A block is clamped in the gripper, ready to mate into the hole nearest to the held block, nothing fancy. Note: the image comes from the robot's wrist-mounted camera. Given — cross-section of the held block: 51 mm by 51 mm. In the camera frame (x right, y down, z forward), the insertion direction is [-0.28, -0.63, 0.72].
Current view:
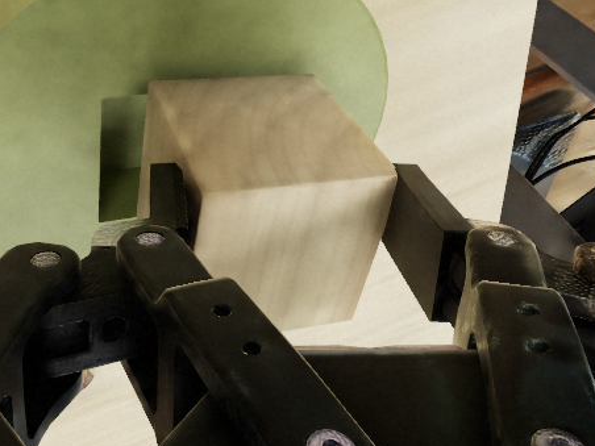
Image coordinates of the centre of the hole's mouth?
(181, 155)

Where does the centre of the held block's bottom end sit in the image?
(222, 148)

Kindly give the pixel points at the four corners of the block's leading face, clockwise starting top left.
(148, 79), (314, 72), (282, 204), (135, 220)

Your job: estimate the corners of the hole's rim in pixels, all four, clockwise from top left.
(101, 98), (271, 82), (244, 201), (98, 222)

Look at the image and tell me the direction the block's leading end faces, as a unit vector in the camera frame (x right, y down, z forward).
[-0.28, -0.54, 0.79]

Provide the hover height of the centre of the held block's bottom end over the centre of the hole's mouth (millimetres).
5.9

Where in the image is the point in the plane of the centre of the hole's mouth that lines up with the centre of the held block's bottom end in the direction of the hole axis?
(216, 136)

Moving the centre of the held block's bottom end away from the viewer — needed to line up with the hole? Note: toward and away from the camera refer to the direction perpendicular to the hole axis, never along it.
Yes

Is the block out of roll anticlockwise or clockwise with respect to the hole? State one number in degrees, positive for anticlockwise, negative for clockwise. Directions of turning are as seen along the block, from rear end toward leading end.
-2.4

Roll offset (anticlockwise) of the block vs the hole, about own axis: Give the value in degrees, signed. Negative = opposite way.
-2.4

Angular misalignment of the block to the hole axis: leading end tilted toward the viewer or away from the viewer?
Away

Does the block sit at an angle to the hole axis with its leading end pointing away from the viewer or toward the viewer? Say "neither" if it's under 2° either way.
Away
